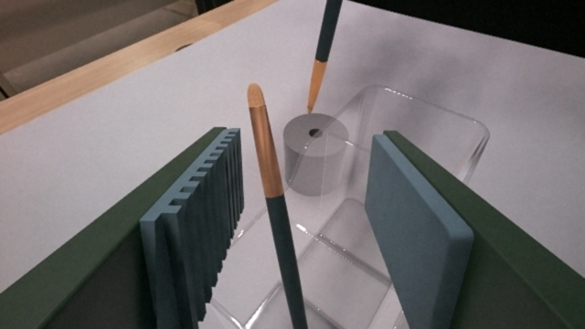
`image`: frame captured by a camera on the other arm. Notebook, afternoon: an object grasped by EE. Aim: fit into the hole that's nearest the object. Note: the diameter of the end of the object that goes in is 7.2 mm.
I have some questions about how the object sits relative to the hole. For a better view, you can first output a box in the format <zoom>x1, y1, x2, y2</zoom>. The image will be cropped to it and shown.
<zoom>260, 70, 360, 170</zoom>
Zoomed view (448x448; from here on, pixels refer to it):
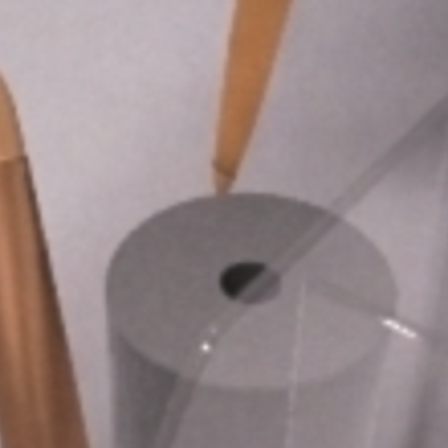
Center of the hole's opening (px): [250, 282]
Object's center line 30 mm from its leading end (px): [256, 29]
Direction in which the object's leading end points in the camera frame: [-0.13, 0.61, 0.78]
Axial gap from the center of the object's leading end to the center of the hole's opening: 17.6 mm
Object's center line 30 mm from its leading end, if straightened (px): [228, 17]
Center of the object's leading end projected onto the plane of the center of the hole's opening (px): [214, 287]
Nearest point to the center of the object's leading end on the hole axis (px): [257, 193]
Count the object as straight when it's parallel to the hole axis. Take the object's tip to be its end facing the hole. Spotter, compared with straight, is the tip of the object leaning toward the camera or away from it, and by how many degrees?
Away from the camera, 4°
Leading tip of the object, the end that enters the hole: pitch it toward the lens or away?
Toward the lens
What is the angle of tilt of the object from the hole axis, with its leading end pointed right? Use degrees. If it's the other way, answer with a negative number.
-7
